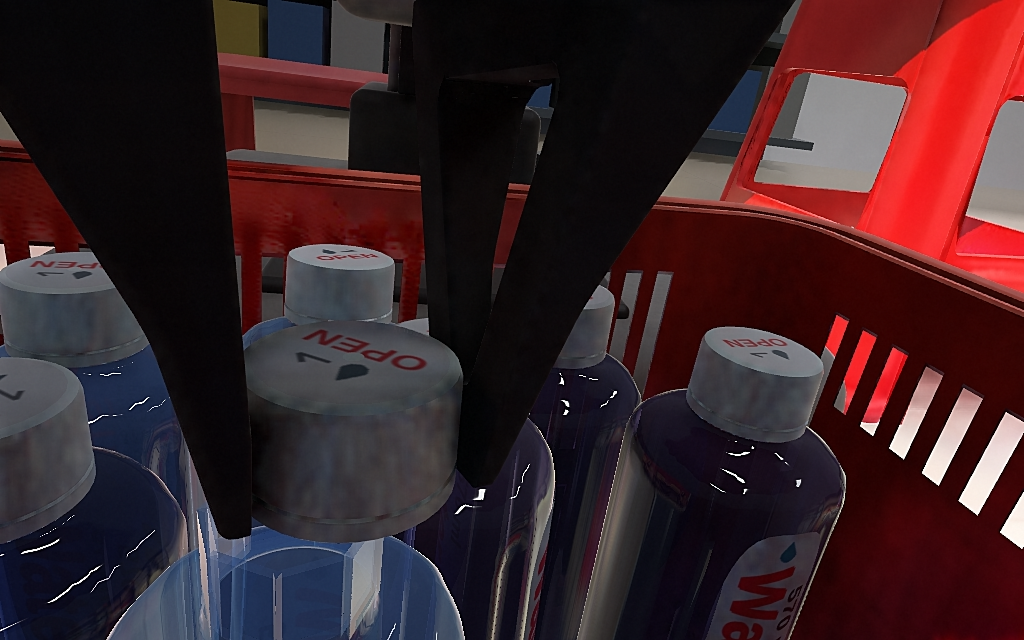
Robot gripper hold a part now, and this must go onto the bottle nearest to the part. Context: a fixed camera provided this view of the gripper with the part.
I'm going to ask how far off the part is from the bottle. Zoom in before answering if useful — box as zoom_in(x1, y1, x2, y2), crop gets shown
zoom_in(110, 160, 590, 640)
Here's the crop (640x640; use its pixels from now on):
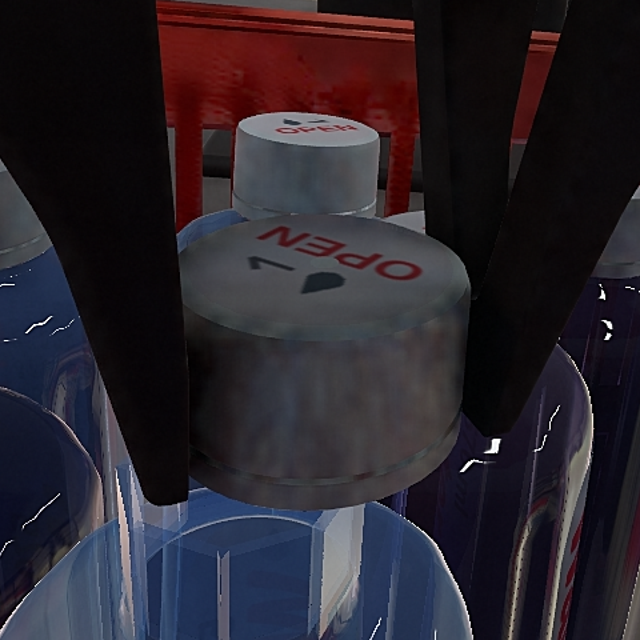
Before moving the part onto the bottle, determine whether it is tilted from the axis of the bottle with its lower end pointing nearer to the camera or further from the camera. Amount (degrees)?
1° nearer
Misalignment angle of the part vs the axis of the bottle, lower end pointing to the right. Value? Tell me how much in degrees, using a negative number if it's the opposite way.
+1
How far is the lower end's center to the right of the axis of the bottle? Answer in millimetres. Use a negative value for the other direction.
+8
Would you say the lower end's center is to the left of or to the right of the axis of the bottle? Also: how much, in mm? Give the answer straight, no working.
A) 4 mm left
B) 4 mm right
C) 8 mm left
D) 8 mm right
D
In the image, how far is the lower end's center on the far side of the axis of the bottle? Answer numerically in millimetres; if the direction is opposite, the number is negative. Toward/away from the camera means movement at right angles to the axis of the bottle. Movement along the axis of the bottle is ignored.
+2
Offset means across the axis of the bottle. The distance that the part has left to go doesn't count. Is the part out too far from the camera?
Yes
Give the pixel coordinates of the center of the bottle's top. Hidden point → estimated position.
[244, 467]
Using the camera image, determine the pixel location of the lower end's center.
[319, 417]
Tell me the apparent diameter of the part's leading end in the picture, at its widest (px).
292
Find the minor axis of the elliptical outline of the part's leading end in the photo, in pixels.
168
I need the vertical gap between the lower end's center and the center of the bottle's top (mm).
5
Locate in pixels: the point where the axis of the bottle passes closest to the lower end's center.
[244, 432]
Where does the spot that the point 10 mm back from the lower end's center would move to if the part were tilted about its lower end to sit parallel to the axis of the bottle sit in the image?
[322, 342]
